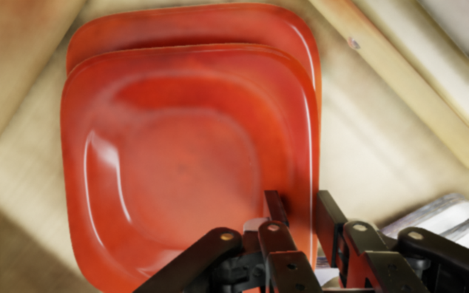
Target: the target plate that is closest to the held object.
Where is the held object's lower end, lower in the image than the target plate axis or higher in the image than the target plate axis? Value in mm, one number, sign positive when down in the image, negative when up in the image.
17.6

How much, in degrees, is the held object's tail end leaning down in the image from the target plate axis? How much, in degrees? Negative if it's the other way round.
-12

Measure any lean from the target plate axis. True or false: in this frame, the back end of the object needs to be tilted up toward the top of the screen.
False

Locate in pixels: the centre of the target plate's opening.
(190, 143)

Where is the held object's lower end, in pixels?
(187, 179)

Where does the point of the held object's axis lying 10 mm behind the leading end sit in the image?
(181, 183)

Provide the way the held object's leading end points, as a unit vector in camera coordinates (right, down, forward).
[0.21, -0.13, 0.97]

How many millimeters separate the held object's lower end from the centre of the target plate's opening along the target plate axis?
14.2 mm

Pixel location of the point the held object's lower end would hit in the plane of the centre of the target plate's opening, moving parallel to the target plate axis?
(194, 169)

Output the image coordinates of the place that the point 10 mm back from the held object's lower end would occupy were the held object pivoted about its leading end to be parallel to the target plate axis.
(182, 186)

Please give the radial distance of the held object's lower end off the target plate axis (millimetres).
17.7
